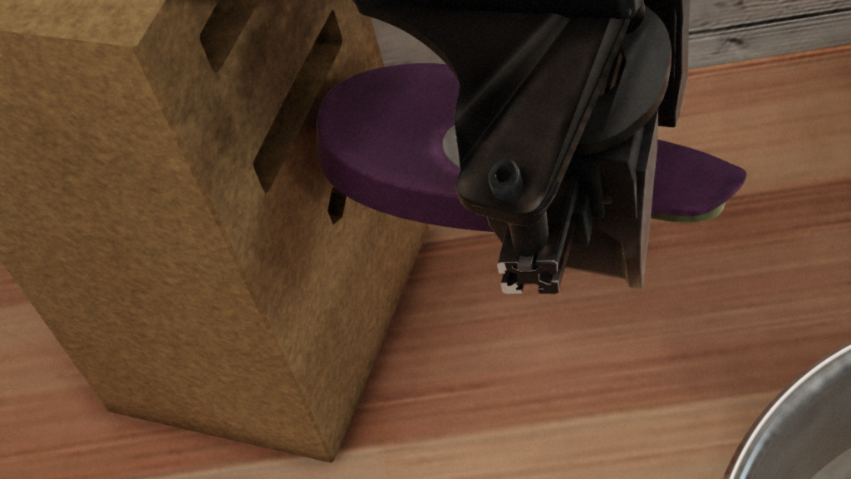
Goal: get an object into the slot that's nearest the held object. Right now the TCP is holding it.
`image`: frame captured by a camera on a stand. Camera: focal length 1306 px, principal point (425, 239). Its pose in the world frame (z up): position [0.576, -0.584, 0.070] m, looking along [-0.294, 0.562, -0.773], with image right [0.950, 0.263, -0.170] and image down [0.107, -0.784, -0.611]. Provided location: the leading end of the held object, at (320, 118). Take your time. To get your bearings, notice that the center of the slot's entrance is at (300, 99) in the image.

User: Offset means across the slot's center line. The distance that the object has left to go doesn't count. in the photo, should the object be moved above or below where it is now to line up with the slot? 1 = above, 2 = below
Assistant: 1
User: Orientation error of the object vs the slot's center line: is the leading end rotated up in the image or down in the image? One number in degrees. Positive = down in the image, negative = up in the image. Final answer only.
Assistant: -3
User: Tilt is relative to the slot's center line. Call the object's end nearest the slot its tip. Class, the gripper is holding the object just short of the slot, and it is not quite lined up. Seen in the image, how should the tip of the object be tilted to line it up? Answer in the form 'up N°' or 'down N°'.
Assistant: down 3°
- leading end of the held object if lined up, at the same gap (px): (309, 100)
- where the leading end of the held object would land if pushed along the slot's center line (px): (311, 117)
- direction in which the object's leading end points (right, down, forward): [-0.97, -0.19, 0.14]
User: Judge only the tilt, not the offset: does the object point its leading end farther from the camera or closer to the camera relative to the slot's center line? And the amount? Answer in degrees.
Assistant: closer, 11°
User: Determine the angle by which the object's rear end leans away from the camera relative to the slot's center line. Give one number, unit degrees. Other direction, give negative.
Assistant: 11
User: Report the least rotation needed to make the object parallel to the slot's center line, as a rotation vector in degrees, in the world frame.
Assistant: [-1, -10, -5]
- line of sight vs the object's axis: 76°
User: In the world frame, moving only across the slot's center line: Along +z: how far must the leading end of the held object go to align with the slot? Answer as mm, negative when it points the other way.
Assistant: 7.1
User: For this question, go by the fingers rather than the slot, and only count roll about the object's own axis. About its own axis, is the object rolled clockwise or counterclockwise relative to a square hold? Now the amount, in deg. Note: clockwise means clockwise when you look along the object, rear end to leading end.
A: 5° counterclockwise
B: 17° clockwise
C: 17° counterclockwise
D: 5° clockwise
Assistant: B
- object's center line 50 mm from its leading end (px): (556, 161)
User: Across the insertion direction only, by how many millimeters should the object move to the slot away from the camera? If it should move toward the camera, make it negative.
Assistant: -6.4 mm
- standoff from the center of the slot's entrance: 2.1 mm
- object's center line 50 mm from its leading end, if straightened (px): (550, 149)
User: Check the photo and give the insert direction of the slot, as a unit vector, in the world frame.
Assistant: [-1.00, 0.06, 0.00]
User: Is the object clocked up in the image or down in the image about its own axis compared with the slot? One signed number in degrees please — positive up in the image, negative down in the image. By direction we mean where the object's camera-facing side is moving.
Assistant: 12
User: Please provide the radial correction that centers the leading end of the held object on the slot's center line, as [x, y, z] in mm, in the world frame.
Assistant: [-0.1, -1.6, 7.1]
